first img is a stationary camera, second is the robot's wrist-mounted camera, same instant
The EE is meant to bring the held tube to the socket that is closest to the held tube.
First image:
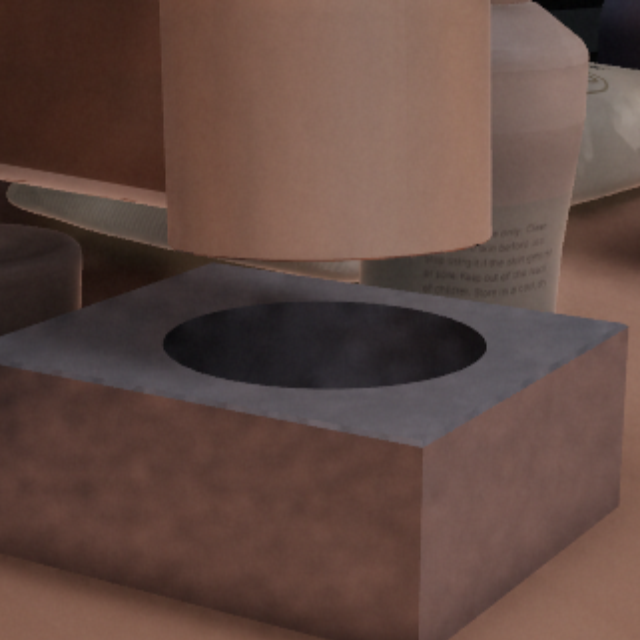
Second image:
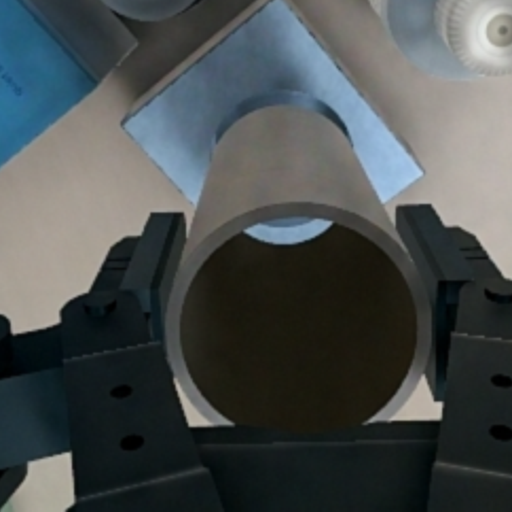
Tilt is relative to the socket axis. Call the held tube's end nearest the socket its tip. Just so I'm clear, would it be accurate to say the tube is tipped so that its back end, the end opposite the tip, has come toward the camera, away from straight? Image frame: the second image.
Yes
